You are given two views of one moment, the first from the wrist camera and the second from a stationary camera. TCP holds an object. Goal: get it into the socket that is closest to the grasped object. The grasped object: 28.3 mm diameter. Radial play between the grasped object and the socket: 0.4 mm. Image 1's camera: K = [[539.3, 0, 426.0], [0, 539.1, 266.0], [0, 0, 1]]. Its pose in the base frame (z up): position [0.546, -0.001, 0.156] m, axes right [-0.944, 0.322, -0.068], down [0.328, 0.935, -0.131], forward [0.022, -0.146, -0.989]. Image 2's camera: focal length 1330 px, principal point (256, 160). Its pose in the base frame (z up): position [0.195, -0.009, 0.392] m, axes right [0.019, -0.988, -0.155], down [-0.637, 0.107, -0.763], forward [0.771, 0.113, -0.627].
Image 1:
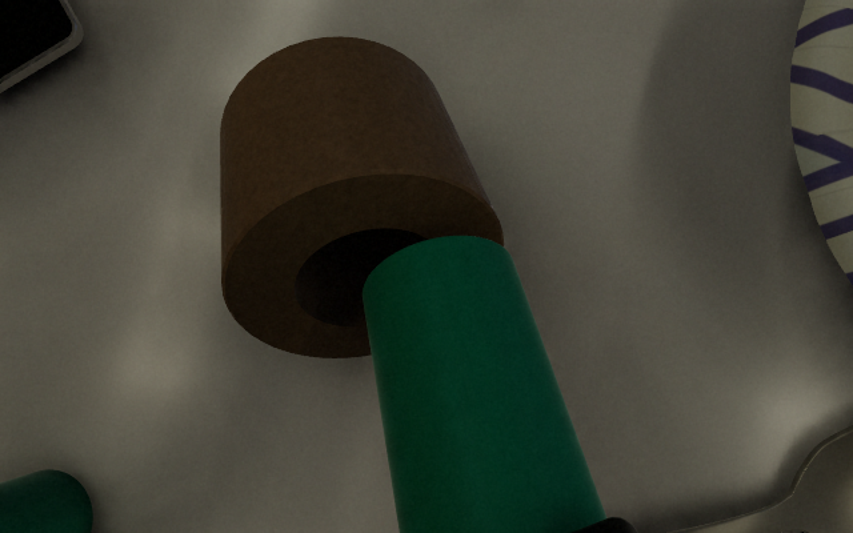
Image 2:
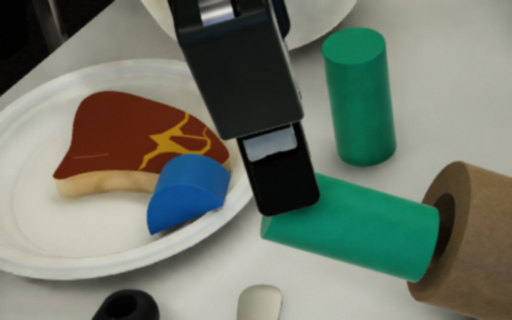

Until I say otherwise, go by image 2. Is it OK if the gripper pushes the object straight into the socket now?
No. Tilt the object's rear end 5.3 degrees toward the camera, pivoting on its leading end. Move the object 6.4 mm up in the image and 10.7 mm away from the camera. Then guide it straight in.
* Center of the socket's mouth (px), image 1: (371, 282)
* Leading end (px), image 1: (438, 283)
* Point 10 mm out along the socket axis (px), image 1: (381, 323)
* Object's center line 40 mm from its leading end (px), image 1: (498, 514)
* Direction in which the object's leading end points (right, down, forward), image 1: [-0.20, -0.80, 0.56]
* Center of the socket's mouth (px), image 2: (437, 230)
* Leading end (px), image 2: (425, 245)
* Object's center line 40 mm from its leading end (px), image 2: (320, 214)
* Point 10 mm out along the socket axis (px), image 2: (412, 222)
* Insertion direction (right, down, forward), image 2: [0.93, 0.29, 0.22]
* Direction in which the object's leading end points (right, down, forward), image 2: [0.95, 0.28, 0.12]
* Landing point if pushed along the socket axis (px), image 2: (442, 250)
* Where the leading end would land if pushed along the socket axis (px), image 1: (429, 256)
